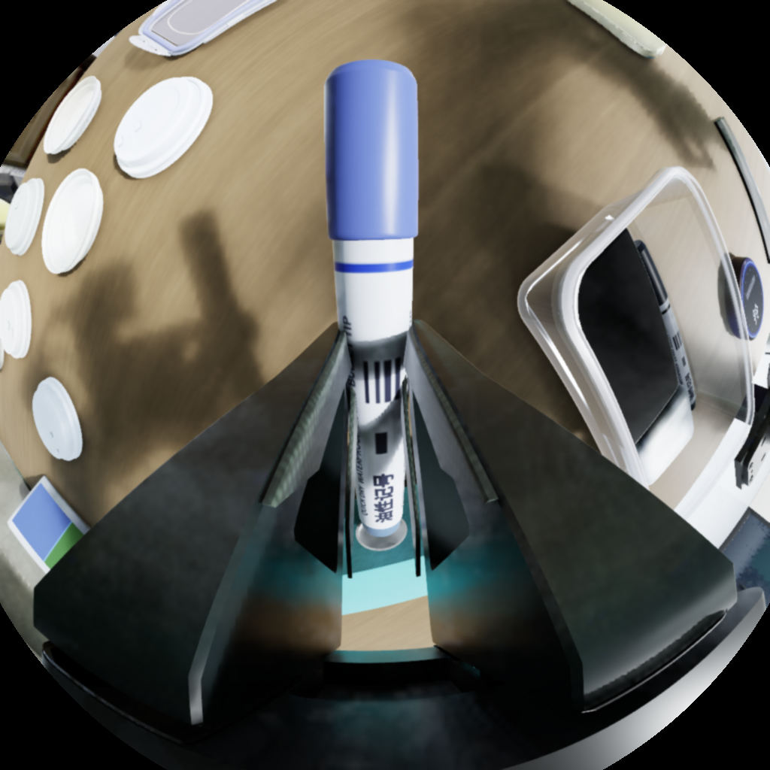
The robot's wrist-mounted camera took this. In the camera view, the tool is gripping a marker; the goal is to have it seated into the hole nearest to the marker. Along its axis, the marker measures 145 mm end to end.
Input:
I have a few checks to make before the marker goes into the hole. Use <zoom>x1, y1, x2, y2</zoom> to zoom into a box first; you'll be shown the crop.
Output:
<zoom>290, 370, 480, 560</zoom>
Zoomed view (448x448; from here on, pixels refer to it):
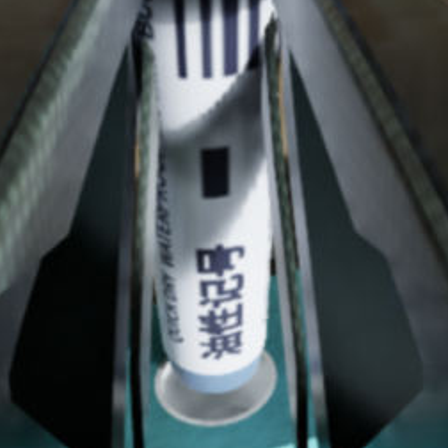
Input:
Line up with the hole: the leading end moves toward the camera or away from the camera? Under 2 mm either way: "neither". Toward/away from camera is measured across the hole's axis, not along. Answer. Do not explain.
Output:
Toward
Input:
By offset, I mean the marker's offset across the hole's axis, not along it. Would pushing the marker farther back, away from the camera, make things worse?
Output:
Yes
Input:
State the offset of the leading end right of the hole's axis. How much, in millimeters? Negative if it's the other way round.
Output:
1
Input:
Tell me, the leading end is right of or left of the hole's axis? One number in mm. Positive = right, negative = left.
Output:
1
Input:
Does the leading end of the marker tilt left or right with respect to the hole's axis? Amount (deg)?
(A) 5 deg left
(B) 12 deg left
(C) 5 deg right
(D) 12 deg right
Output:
A
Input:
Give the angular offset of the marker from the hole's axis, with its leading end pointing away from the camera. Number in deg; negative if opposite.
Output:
2
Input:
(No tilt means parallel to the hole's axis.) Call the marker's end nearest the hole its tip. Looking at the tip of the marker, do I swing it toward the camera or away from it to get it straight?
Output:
Toward
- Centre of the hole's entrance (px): (215, 378)
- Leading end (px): (215, 362)
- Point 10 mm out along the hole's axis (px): (208, 347)
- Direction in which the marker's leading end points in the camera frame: [0.01, 0.85, 0.52]
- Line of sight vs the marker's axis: 32 deg
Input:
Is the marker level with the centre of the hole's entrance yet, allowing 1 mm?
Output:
Yes
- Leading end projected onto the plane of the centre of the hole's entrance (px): (215, 364)
